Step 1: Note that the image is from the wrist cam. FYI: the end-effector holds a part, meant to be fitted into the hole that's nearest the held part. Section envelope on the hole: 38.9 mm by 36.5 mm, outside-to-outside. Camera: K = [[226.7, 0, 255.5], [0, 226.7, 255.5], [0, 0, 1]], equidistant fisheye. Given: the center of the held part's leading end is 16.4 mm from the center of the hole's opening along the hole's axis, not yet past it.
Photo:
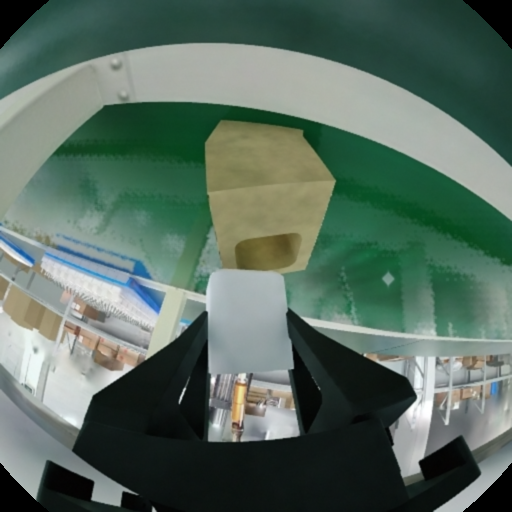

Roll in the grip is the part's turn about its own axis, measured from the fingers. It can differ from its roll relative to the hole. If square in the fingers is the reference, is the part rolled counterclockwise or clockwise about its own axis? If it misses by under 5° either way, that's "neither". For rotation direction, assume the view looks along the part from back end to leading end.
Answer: Clockwise
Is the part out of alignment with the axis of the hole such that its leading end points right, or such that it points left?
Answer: Right
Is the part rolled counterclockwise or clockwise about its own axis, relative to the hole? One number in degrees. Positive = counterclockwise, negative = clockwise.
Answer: -15
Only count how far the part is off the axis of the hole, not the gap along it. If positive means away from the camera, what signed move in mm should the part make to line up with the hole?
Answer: +4.9 mm
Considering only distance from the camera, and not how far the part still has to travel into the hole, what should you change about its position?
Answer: Move it farther from the camera
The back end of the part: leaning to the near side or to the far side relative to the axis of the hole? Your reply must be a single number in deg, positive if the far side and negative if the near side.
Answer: 5
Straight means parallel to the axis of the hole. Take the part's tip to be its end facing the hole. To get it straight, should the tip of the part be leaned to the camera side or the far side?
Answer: Lean it 5° to the far side.
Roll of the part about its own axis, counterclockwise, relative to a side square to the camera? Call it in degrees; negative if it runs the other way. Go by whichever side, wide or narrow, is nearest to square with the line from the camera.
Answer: -14
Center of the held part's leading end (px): [242, 282]
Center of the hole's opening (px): [268, 255]
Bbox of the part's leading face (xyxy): [206, 266, 286, 293]
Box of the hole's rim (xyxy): [234, 233, 302, 273]
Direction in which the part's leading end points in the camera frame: [-0.07, -0.88, 0.47]
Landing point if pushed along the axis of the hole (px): [238, 257]
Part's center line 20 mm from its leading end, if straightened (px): [249, 316]
